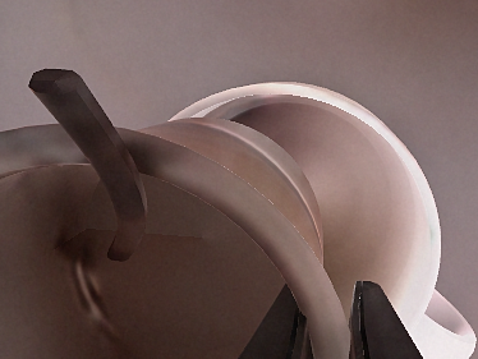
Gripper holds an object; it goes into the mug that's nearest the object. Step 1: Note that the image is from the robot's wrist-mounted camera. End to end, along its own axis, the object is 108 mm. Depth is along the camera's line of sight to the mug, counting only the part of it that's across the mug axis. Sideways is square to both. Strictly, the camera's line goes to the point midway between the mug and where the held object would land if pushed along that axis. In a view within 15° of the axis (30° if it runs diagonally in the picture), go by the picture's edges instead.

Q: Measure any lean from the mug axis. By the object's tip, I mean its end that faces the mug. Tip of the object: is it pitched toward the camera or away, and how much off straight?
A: Away, 4.5°
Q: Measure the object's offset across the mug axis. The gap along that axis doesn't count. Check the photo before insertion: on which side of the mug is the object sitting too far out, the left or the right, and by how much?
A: The left, 21 mm
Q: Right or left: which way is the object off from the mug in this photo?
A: It's off to the left.
